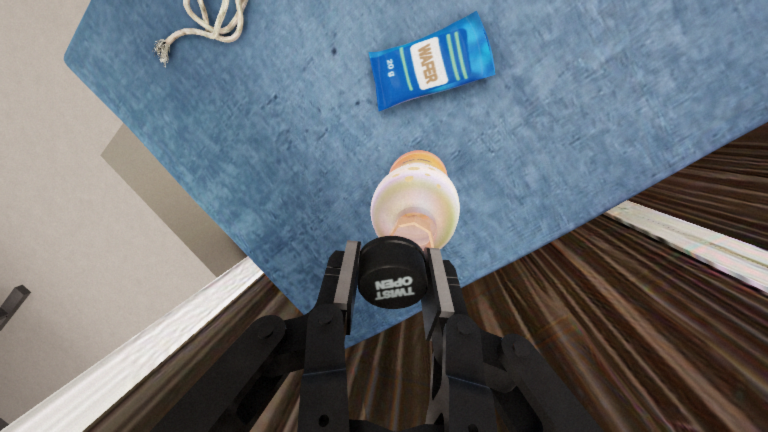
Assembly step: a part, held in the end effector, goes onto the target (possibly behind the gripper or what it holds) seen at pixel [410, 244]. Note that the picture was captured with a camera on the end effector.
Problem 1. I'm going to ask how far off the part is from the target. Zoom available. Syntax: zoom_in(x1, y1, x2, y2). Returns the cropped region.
zoom_in(330, 200, 450, 320)
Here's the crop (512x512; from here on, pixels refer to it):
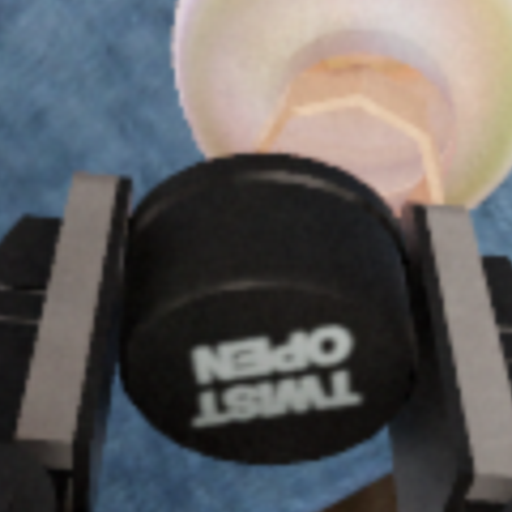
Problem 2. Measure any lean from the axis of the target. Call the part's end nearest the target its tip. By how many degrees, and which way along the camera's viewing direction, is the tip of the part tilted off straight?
16.9° toward the camera
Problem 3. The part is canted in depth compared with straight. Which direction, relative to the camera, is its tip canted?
Toward the camera
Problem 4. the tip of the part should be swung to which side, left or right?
right
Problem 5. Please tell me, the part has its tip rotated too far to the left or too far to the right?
Too far to the left.
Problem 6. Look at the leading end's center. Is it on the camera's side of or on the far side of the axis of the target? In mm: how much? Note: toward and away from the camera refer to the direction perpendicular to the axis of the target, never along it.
Camera's side, 1 mm
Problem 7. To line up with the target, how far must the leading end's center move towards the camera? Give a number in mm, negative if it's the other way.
-1
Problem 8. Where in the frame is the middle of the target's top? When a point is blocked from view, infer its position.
(343, 188)
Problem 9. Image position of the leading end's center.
(262, 259)
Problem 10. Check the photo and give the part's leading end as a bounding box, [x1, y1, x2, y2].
[120, 151, 406, 352]
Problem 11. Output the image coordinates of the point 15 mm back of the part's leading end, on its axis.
(263, 365)
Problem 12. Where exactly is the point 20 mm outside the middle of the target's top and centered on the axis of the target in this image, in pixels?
(332, 258)
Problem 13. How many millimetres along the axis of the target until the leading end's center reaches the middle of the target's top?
25 mm
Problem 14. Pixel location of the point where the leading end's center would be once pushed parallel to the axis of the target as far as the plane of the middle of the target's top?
(286, 172)
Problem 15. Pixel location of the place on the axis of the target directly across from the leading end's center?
(329, 279)
